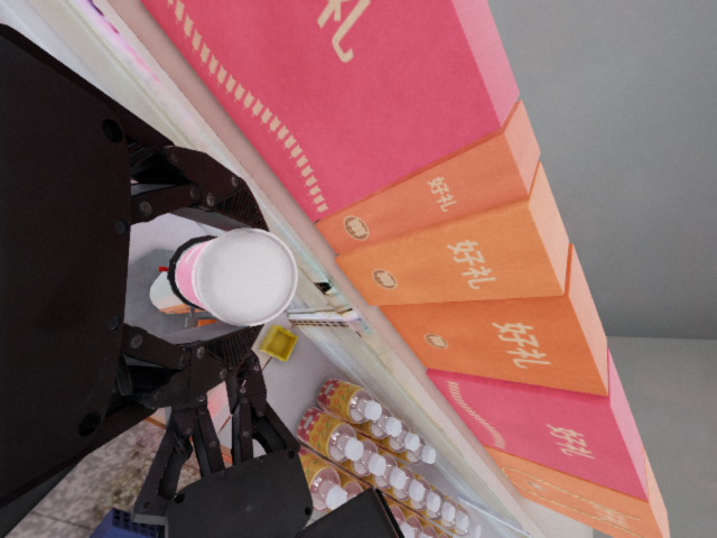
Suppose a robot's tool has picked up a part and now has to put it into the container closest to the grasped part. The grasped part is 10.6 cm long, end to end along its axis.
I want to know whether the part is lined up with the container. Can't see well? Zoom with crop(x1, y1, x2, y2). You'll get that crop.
crop(120, 200, 310, 390)
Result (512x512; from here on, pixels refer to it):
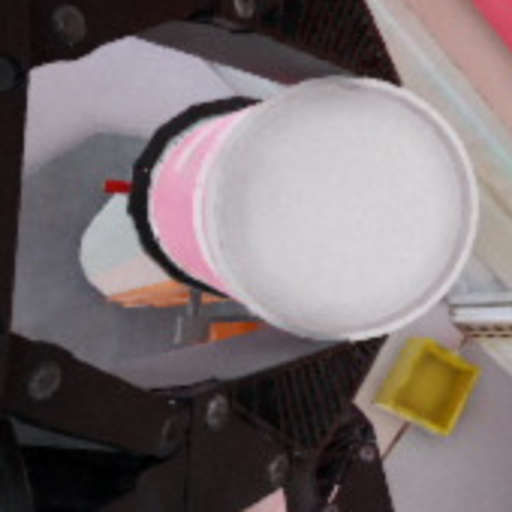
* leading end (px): (254,202)
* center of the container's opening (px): (253,196)
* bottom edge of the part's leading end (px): (242,291)
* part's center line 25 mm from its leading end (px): (271,203)
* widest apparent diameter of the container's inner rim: 189 px
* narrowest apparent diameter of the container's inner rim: 168 px
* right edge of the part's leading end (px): (344,211)
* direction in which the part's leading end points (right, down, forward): [-0.64, 0.00, 0.77]

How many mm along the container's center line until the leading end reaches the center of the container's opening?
Unclear from this far: roughly 5 to 37 mm. A closer look would settle it.
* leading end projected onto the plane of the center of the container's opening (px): (233,212)
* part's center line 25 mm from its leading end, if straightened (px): (274,192)

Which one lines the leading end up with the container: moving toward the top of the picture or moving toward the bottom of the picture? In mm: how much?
6.7 mm up

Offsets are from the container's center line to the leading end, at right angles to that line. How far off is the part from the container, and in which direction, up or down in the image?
6.7 mm down

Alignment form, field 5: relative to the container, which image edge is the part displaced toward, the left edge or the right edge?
Left edge

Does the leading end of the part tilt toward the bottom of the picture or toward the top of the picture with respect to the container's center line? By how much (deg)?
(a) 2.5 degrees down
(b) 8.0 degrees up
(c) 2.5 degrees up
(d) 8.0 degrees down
b
